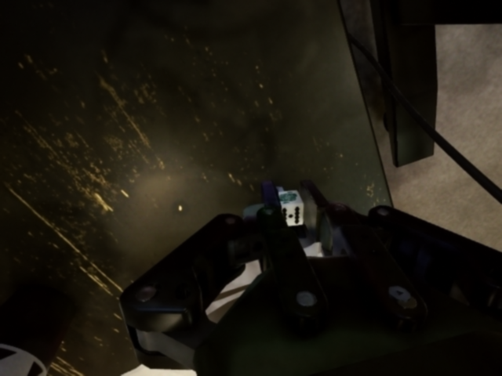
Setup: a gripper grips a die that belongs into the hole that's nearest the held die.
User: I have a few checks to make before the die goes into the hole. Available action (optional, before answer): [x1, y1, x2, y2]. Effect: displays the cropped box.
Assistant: [240, 180, 340, 280]
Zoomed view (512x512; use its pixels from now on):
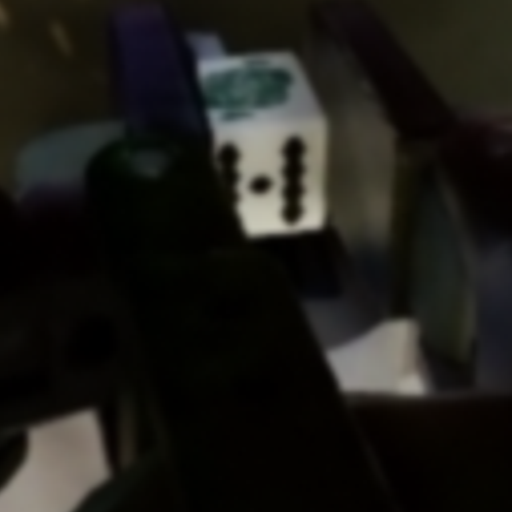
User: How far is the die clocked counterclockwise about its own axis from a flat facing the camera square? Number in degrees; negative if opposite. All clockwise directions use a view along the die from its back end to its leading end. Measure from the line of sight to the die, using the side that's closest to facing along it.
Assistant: 14
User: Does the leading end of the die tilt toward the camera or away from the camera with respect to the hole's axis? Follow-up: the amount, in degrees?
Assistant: away, 1 degree
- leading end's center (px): (244, 198)
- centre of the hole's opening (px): (245, 248)
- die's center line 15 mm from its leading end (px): (247, 95)
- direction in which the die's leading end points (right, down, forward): [0.05, 0.86, 0.51]
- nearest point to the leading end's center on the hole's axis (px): (247, 199)
